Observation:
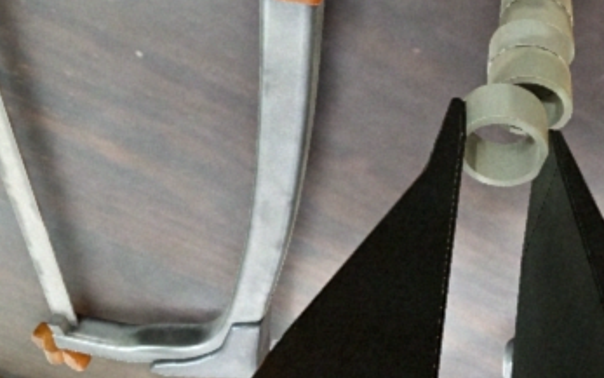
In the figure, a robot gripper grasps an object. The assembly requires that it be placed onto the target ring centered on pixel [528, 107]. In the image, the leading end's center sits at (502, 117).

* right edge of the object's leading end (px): (546, 120)
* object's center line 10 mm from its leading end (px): (501, 151)
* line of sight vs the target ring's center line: 50 deg
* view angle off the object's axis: 45 deg
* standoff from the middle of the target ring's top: 3.4 mm
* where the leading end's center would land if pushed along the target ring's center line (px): (502, 105)
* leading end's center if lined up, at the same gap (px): (528, 119)
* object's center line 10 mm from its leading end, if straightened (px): (500, 154)
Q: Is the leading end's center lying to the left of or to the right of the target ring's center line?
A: left
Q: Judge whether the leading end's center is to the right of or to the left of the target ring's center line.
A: left
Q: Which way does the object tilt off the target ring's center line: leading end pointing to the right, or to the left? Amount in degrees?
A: 1 deg left
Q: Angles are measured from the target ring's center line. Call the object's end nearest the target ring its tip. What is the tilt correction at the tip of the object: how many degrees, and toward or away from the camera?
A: 6° toward the camera
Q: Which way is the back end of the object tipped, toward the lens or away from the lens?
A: Toward the lens
